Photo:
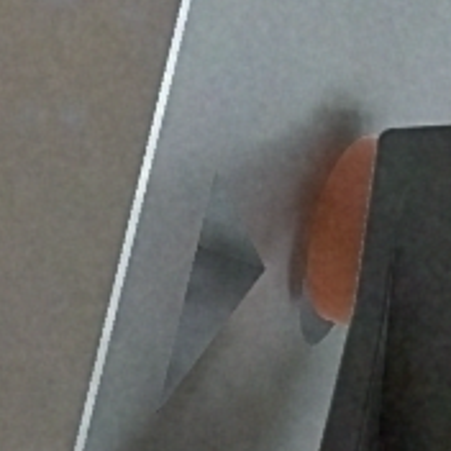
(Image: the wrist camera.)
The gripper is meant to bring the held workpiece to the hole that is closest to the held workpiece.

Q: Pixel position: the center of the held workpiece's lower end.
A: (353, 226)
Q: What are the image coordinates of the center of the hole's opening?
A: (340, 248)
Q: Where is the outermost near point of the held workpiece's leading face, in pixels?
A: (315, 213)
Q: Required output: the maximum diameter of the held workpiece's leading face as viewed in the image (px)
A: 190 px
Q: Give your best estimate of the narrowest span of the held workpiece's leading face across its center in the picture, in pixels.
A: 74 px
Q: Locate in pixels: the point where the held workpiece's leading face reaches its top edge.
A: (377, 136)
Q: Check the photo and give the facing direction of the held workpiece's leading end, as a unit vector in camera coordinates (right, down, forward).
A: [-0.81, -0.17, 0.57]
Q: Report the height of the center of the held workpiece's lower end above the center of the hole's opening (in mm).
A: 5 mm
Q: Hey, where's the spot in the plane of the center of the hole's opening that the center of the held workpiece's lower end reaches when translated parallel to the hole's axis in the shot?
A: (323, 217)
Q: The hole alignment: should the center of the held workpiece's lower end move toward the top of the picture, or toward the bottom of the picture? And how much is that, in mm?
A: down, 4 mm
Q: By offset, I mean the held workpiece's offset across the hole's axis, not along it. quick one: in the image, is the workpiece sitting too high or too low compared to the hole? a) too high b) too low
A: a
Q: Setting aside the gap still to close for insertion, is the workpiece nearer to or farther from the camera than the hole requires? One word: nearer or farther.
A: nearer
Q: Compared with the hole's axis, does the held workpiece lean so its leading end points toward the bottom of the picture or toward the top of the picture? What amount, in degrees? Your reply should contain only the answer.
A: down, 1 deg
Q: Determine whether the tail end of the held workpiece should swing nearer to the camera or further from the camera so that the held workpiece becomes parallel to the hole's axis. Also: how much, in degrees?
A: further, 8 deg
